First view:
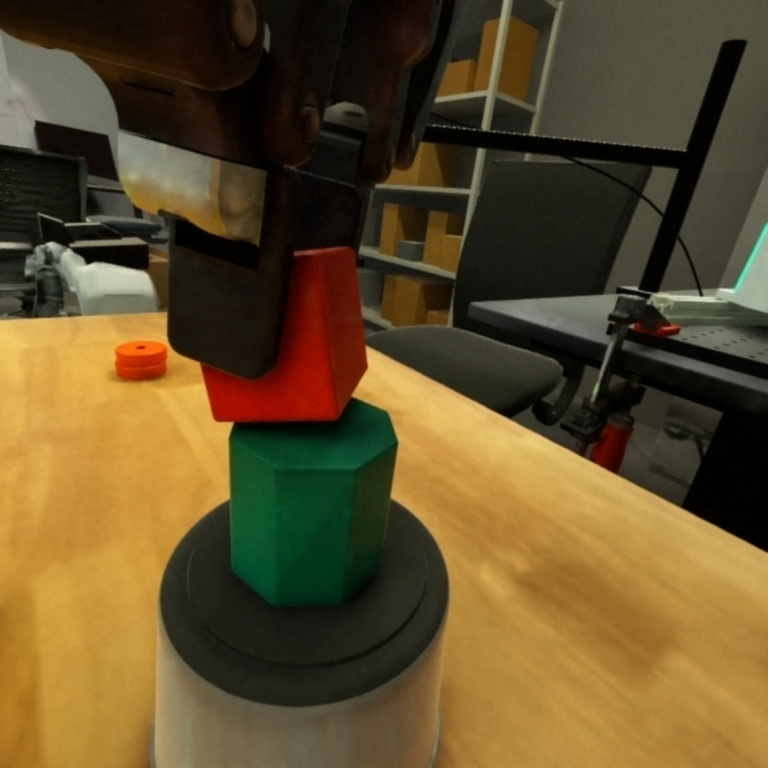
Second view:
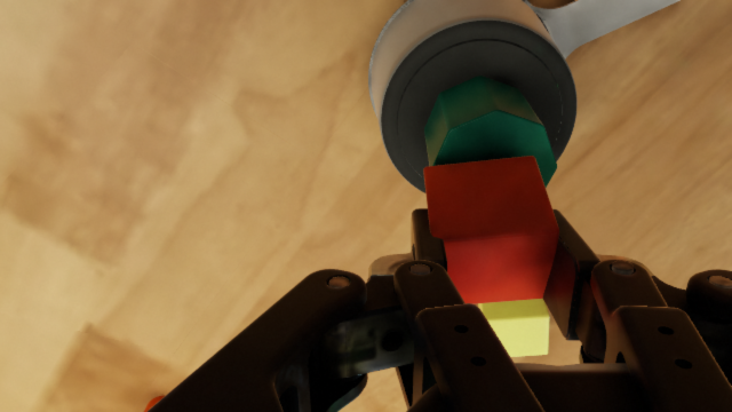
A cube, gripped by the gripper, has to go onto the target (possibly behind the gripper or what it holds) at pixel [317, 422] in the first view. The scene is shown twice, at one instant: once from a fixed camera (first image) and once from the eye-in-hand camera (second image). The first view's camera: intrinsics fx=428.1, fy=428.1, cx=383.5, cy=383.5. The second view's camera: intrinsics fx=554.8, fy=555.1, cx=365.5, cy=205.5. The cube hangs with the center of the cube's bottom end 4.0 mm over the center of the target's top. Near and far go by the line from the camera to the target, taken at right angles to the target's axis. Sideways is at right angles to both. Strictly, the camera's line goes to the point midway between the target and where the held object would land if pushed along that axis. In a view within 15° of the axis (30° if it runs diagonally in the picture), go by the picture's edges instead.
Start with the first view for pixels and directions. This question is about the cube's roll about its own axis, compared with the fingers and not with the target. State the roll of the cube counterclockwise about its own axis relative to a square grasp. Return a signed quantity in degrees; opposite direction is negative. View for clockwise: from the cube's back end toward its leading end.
+7
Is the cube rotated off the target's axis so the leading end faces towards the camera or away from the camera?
towards
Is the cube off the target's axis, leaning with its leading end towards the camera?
yes
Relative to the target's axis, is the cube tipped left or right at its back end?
left
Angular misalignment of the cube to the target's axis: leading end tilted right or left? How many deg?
11° right
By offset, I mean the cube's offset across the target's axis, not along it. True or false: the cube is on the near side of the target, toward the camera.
False
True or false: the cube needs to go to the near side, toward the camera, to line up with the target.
True
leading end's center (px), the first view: (299, 394)
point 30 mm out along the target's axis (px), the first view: (324, 295)
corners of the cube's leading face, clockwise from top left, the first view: (211, 424), (271, 374), (369, 370), (339, 421)
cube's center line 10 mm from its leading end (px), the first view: (293, 355)
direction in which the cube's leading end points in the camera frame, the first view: [0.09, 0.94, 0.33]
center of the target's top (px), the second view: (493, 170)
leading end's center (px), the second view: (478, 195)
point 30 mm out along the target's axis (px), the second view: (511, 217)
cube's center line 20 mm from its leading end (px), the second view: (487, 239)
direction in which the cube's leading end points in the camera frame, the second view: [0.02, -0.66, 0.75]
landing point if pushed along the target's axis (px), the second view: (477, 189)
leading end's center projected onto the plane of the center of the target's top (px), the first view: (299, 408)
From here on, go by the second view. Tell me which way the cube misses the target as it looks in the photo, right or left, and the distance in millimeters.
Left, 7 millimeters
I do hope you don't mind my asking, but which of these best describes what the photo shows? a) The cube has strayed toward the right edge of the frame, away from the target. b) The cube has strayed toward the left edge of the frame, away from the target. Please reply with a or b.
b
